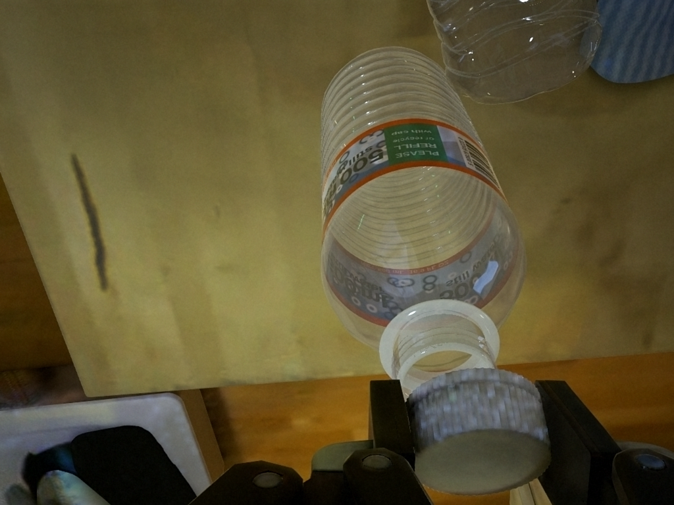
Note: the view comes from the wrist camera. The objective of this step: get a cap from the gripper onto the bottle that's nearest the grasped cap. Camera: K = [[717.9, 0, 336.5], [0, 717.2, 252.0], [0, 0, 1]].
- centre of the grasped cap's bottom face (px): (471, 405)
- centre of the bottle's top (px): (446, 384)
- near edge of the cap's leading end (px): (462, 367)
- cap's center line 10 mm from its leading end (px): (477, 445)
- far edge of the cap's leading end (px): (478, 438)
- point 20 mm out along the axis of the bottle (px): (458, 445)
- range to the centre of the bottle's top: 18.5 cm
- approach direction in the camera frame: [-0.01, -0.53, 0.85]

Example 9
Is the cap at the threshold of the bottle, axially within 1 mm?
no
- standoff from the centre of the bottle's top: 17 mm
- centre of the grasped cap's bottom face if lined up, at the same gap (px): (456, 434)
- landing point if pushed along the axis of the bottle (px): (459, 356)
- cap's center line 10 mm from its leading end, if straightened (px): (478, 438)

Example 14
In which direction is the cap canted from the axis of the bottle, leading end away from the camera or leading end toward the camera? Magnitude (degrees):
toward, 13°

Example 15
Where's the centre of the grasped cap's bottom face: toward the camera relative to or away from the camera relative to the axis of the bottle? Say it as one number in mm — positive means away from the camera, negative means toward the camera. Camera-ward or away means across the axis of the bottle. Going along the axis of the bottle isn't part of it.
-8

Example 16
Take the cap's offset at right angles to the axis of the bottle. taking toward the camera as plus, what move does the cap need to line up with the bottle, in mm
-8 mm

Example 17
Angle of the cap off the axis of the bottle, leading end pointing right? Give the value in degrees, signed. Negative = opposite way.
3
